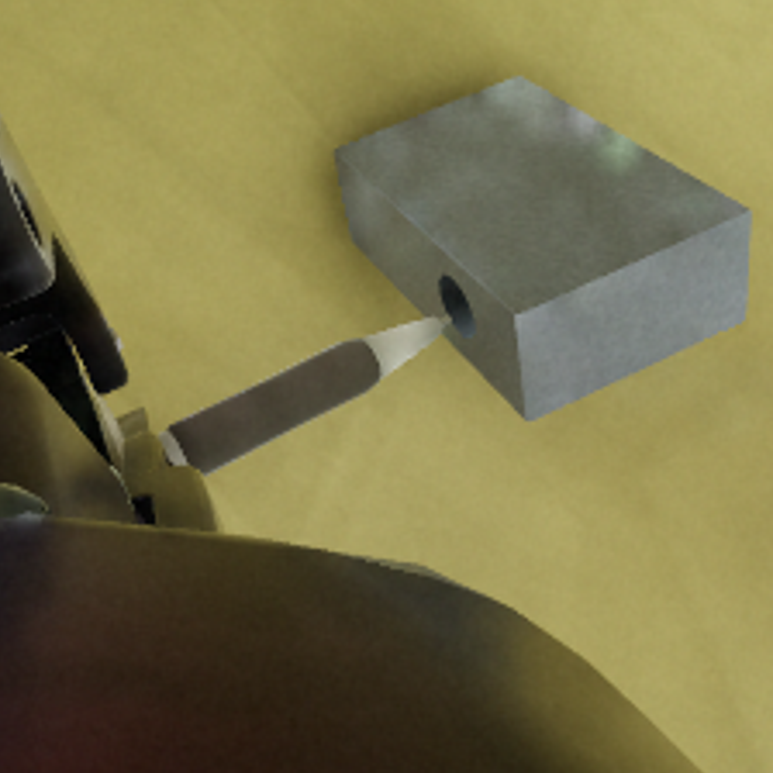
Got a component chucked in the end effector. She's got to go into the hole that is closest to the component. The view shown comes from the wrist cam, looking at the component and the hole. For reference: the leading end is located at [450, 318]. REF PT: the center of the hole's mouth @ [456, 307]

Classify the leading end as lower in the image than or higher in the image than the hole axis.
Lower
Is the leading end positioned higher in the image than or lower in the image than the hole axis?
Lower
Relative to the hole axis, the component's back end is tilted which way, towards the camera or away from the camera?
Towards
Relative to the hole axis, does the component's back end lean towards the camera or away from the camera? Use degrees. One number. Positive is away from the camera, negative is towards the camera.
-9
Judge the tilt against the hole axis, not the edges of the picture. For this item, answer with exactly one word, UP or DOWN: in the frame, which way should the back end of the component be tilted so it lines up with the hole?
UP
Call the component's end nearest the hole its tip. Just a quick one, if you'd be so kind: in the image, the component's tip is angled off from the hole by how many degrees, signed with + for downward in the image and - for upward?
-2°
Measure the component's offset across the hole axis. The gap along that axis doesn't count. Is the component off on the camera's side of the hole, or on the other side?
the camera's side
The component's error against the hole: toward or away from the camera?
Toward
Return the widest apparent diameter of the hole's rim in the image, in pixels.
70
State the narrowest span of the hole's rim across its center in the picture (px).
24
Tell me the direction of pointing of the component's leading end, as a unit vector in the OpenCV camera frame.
[0.85, -0.39, 0.35]
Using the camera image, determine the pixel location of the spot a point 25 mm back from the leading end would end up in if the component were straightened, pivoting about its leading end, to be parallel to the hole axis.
[329, 372]
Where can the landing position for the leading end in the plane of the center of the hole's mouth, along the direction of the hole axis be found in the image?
[472, 309]
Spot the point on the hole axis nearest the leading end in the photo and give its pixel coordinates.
[435, 316]
